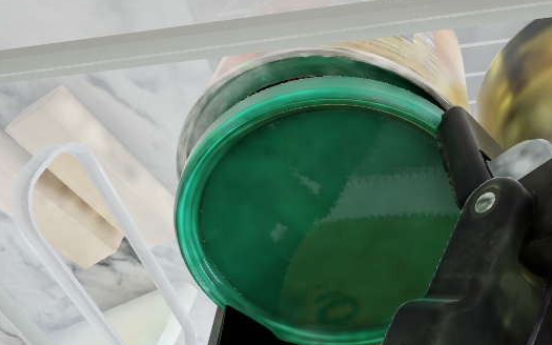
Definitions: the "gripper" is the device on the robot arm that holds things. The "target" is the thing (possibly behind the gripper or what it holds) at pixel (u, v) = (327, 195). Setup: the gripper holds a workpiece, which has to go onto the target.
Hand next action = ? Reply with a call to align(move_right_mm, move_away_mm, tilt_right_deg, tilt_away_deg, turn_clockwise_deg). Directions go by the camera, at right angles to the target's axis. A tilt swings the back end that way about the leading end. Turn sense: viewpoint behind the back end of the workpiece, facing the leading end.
align(-3.9, -4.3, -4, 7, 0)
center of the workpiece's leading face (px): (336, 226)
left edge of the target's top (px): (174, 171)
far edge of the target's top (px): (313, 292)
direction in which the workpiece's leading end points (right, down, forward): [-0.01, -0.62, 0.79]
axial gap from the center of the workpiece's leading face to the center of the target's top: 0.007 m
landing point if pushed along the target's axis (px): (339, 209)
